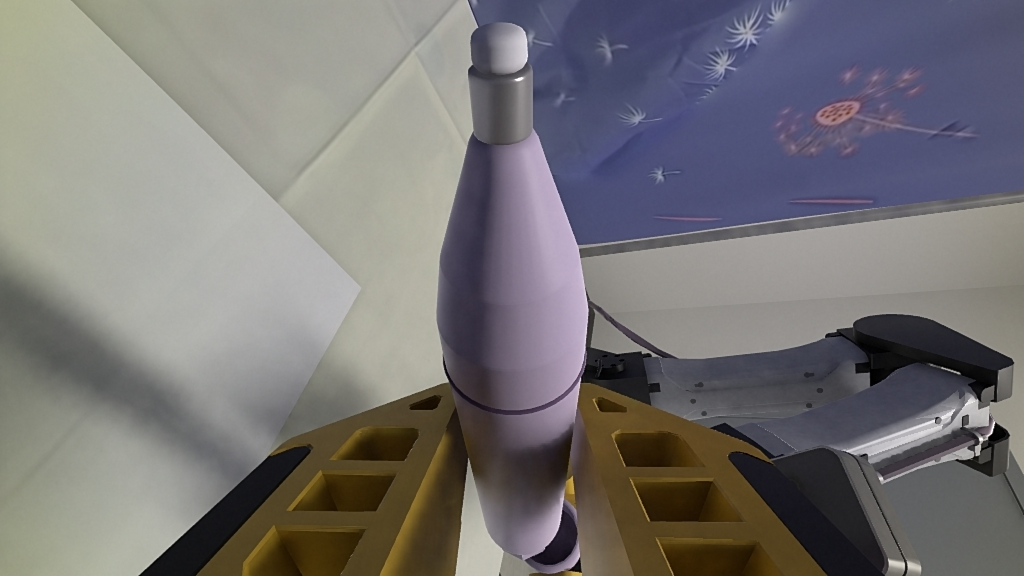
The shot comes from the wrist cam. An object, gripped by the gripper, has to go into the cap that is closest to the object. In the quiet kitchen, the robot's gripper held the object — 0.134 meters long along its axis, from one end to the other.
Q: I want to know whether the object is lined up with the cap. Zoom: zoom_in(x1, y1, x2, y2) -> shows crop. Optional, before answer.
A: zoom_in(420, 406, 590, 576)
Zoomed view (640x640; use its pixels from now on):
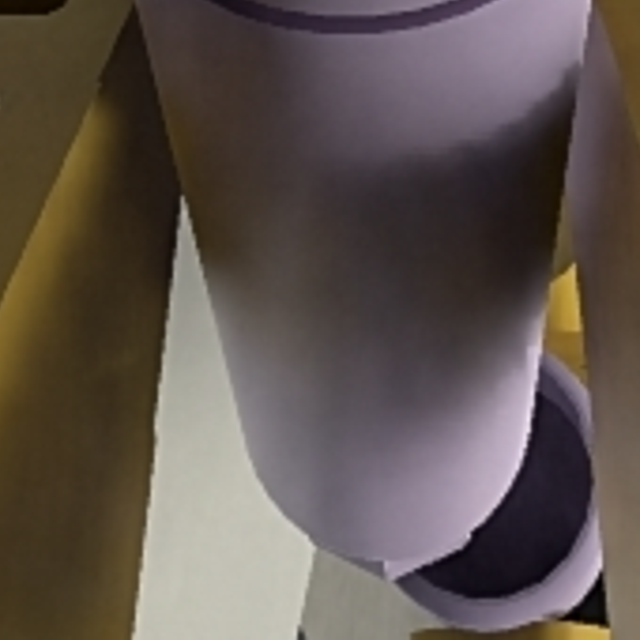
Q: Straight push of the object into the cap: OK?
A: Not yet. Swing the object's tail end 7° left and 6° down in the image, pivoting on its leading end. Shift the object 7.0 mm right. Then guide it straight in.
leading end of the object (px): (388, 459)
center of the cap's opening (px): (480, 467)
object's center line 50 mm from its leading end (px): (375, 196)
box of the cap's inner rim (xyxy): [369, 346, 593, 599]
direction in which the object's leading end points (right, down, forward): [0.03, 0.70, 0.71]
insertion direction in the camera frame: [0.15, 0.61, 0.77]
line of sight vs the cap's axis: 10°
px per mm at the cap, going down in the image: 13.8
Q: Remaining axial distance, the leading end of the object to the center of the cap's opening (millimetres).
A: Unclear when looking along the axis: roughly 0 to 10 mm. A look from the side would settle it.
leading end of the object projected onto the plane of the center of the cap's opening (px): (395, 469)
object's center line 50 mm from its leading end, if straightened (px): (271, 295)
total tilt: 9°
